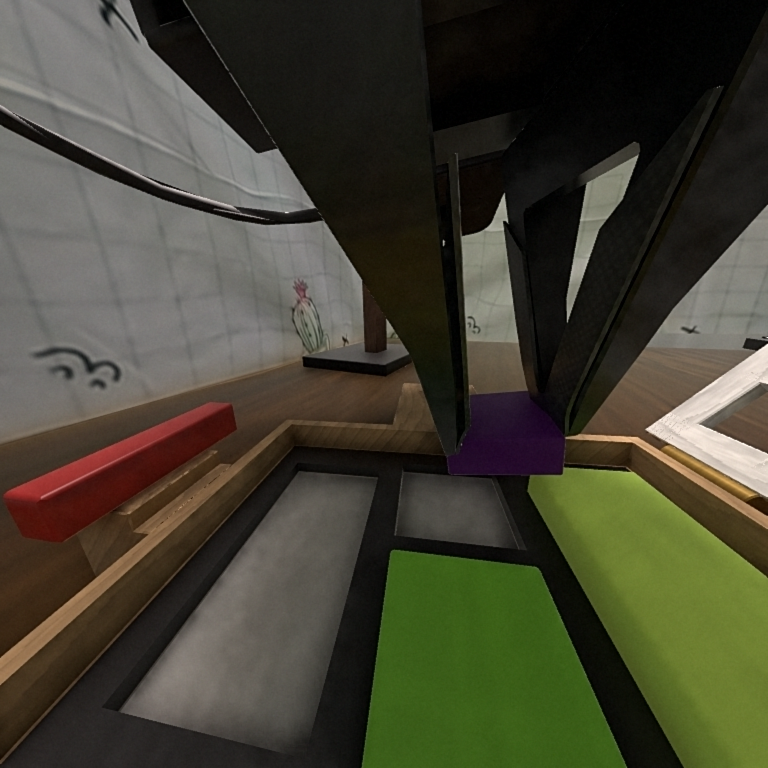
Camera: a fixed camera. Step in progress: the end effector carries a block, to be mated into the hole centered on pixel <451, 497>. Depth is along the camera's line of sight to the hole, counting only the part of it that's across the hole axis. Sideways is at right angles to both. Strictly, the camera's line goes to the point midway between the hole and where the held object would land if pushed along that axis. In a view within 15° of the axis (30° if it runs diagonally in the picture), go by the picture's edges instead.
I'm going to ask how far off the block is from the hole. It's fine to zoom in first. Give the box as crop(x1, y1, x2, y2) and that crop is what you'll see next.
crop(350, 300, 720, 670)
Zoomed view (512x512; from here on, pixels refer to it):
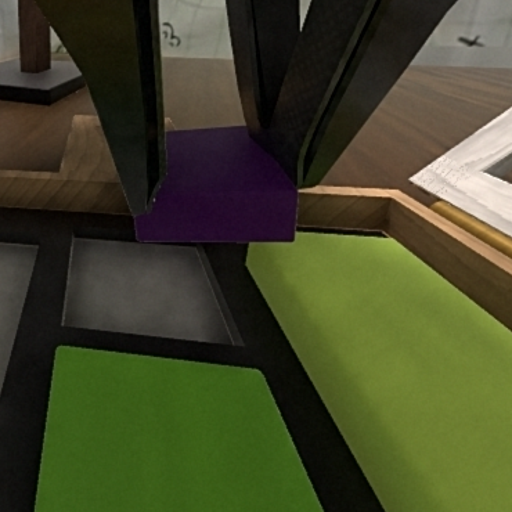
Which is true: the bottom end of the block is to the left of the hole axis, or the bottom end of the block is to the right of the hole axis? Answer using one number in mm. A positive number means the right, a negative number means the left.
10.3
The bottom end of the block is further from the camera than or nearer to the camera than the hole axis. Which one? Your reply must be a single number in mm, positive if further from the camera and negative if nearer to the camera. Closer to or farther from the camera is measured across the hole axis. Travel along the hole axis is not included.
13.4
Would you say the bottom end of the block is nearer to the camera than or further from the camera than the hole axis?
further
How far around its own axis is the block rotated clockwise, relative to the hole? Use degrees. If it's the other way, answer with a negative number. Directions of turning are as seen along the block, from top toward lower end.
5
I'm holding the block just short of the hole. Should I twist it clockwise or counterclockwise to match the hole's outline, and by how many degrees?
Counterclockwise, 5 degrees.
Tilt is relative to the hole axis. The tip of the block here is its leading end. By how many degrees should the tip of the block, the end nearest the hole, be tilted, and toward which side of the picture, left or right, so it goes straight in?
7° to the left
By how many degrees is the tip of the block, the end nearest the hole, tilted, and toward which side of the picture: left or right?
7° to the right
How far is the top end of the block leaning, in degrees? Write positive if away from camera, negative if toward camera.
-8°
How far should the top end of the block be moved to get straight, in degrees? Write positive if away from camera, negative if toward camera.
+8°
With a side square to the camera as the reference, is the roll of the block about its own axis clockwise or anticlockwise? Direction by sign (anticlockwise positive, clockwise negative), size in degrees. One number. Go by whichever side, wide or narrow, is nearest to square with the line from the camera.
8
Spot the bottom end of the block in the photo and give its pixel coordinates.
[199, 199]
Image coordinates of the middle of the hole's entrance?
[140, 272]
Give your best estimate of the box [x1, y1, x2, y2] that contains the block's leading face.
[135, 165, 296, 244]
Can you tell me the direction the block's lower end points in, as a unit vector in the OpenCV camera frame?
[0.18, 0.92, 0.35]
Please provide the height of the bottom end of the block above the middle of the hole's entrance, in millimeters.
11.7
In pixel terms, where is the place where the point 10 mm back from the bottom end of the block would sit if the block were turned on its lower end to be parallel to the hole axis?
[204, 157]
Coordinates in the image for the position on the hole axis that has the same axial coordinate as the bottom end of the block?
[143, 223]
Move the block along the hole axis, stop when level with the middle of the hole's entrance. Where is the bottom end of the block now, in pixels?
[193, 245]
